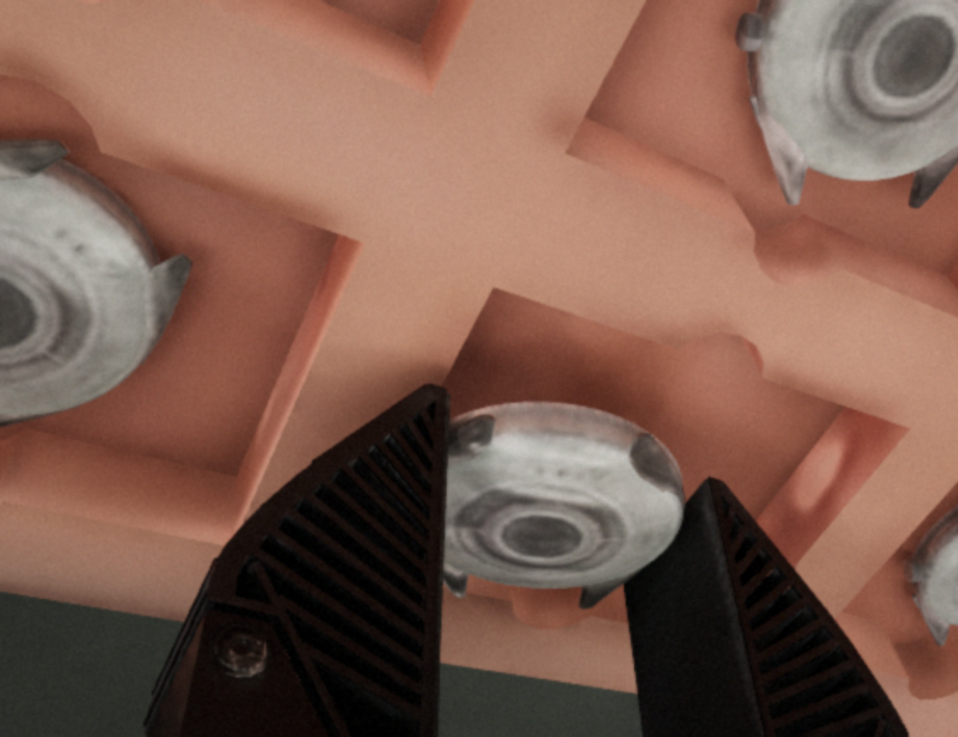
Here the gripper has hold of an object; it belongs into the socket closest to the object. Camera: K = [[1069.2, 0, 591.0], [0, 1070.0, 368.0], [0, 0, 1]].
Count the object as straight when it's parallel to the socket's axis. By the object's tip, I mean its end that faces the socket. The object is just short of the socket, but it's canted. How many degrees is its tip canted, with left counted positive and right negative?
-15°

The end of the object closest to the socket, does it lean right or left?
It leans right.

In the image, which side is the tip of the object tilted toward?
Right

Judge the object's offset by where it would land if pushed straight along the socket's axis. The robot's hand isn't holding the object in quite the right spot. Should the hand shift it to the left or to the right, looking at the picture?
It should shift it to the right.

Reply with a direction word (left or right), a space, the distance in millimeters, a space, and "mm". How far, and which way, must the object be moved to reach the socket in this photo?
right 13 mm

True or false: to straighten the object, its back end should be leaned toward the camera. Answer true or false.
true

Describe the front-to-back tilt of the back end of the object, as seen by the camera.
Leaning away from the camera

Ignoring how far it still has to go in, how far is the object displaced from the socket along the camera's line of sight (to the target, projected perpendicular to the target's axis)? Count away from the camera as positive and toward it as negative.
-18 mm

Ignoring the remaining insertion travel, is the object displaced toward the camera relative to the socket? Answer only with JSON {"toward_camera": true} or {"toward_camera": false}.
{"toward_camera": true}

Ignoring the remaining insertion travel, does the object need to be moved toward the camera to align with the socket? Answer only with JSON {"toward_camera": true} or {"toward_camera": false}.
{"toward_camera": false}
